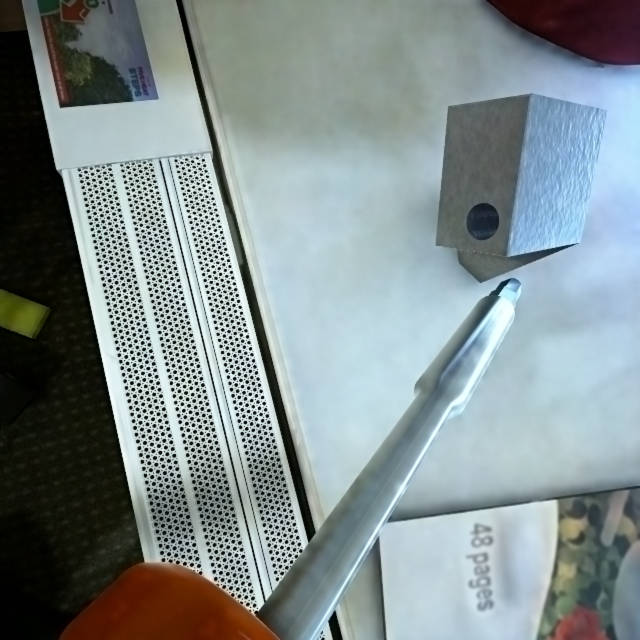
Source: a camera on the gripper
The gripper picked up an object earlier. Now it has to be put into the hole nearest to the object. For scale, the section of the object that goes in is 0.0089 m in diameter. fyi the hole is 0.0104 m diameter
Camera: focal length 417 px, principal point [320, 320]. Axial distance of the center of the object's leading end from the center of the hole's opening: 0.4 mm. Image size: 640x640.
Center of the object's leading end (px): [514, 281]
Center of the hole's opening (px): [482, 221]
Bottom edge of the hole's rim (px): [484, 240]
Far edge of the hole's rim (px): [466, 225]
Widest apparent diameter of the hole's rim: 38 px
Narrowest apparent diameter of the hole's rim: 32 px
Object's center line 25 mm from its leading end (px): [490, 318]
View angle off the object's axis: 23°
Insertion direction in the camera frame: [0.80, -0.19, 0.57]
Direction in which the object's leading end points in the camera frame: [0.56, -0.40, 0.72]
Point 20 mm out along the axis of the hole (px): [437, 226]
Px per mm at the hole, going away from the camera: 3.2
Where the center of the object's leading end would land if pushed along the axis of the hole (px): [515, 281]
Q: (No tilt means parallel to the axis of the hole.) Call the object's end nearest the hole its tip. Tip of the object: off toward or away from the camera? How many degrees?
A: Away, 15°
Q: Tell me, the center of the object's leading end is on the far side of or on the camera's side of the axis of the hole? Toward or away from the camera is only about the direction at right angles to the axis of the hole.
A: Camera's side
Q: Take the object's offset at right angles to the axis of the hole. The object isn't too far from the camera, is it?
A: No, it isn't.
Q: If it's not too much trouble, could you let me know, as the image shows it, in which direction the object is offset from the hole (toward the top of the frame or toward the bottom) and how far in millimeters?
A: Toward the bottom of the frame, 18 mm
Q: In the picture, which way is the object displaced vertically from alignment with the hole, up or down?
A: Down
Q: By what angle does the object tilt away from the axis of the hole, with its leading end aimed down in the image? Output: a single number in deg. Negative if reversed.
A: -13
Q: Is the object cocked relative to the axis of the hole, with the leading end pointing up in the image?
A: Yes
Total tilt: 20°
